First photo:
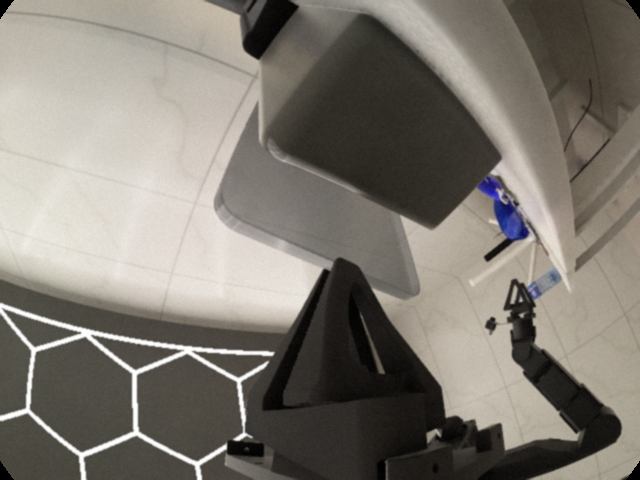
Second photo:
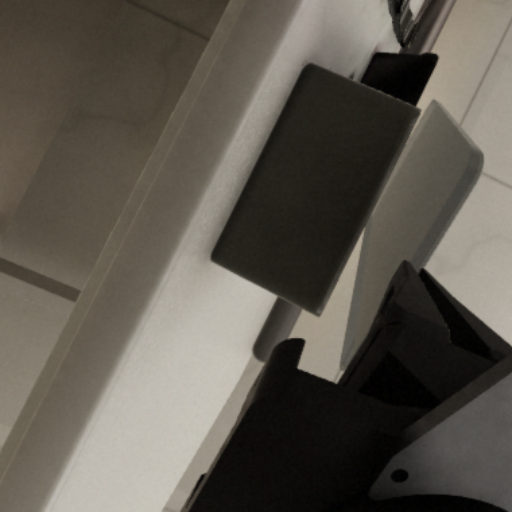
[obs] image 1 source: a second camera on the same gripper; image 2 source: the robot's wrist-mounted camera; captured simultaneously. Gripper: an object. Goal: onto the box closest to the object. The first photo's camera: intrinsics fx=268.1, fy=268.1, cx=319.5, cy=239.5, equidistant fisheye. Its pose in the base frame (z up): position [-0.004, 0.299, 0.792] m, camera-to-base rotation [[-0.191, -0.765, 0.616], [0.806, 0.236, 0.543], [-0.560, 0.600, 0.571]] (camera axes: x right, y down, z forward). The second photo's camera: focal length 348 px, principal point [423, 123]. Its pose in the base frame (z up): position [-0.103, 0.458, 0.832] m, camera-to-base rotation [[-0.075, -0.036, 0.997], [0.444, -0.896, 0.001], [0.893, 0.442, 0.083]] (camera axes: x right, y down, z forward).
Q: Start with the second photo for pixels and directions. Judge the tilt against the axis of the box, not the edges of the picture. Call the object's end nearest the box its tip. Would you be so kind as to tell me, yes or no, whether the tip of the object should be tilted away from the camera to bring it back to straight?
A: Yes
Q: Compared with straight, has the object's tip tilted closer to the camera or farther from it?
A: Closer to the camera.
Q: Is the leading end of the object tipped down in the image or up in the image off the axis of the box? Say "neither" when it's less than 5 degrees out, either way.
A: neither
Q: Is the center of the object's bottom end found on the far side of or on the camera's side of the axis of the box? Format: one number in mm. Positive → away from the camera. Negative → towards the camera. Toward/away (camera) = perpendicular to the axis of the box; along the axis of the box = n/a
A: -28.0
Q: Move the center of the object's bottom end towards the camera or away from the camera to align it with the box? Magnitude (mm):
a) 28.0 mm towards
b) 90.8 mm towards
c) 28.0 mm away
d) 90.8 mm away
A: c
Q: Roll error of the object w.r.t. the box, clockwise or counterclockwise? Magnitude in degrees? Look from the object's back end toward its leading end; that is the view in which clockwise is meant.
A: 9 degrees counterclockwise
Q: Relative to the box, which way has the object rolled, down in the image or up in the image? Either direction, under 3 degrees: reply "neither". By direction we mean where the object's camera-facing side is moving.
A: Down
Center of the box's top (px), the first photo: [334, 122]
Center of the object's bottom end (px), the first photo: [333, 158]
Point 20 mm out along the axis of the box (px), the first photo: [320, 140]
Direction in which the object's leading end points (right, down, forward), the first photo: [0.60, -0.53, -0.60]
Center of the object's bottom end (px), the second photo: [400, 193]
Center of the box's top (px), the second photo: [378, 182]
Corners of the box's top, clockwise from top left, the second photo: [410, 109], [423, 108], [314, 327], [355, 219]
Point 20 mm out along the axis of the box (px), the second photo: [399, 192]
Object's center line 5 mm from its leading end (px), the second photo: [405, 196]
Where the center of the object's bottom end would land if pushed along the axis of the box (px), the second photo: [379, 183]
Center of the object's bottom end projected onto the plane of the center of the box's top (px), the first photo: [347, 141]
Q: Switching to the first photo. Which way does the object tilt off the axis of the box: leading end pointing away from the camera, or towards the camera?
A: Towards
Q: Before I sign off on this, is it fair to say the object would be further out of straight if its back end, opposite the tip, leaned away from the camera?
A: Yes
